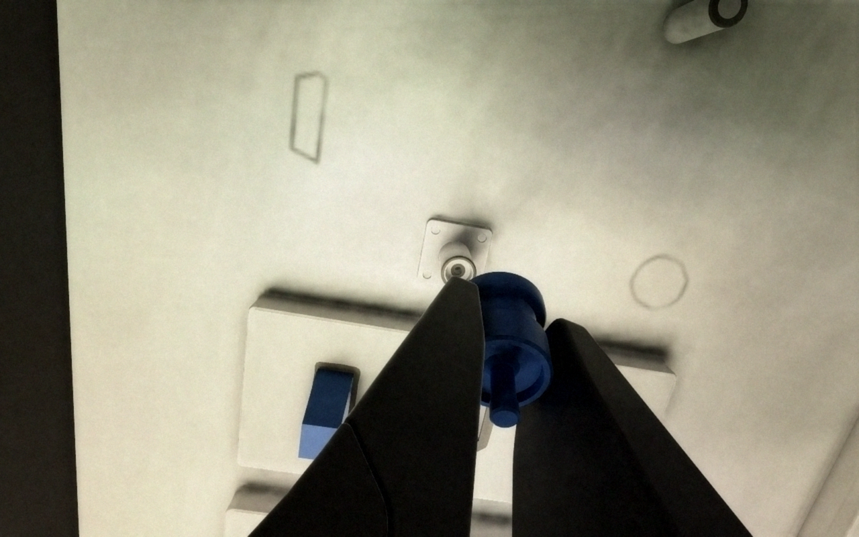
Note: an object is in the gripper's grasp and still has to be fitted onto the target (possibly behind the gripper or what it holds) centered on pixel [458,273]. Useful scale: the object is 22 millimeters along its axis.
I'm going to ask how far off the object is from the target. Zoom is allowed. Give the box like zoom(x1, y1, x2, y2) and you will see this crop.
zoom(320, 140, 620, 440)
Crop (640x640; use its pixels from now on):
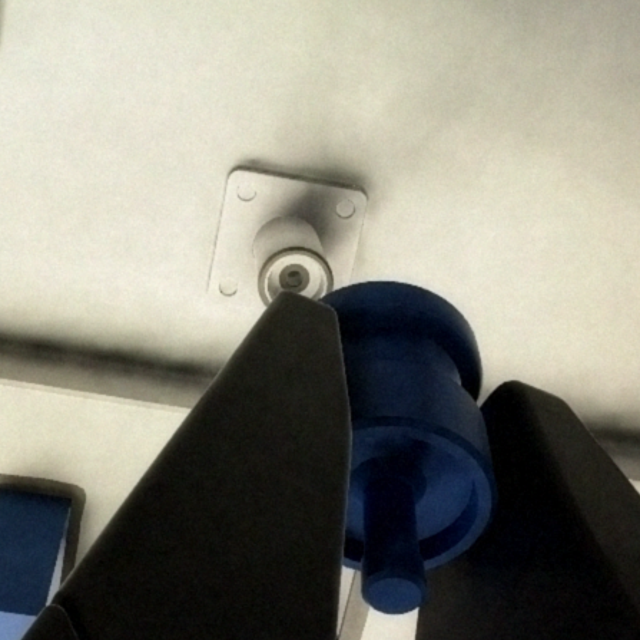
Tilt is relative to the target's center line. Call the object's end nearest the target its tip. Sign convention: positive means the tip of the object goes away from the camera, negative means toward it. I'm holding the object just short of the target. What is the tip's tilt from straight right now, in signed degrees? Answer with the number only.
-12.1
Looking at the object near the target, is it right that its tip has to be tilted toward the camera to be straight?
No
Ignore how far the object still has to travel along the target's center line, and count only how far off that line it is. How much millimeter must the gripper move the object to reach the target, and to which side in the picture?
4.9 mm to the left
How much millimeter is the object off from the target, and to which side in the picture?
4.9 mm to the right
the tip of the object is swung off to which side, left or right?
right
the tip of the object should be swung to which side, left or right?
left
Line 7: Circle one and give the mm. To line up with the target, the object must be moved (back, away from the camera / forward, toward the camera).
Back, away from the camera, 3.5 mm
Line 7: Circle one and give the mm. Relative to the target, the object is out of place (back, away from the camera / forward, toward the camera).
Forward, toward the camera, 3.5 mm
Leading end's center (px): (379, 359)
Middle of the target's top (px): (295, 284)
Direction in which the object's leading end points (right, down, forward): [0.09, -0.52, 0.85]
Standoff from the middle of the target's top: 34.4 mm
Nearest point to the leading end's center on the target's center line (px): (330, 419)
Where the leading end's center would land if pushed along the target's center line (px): (329, 241)
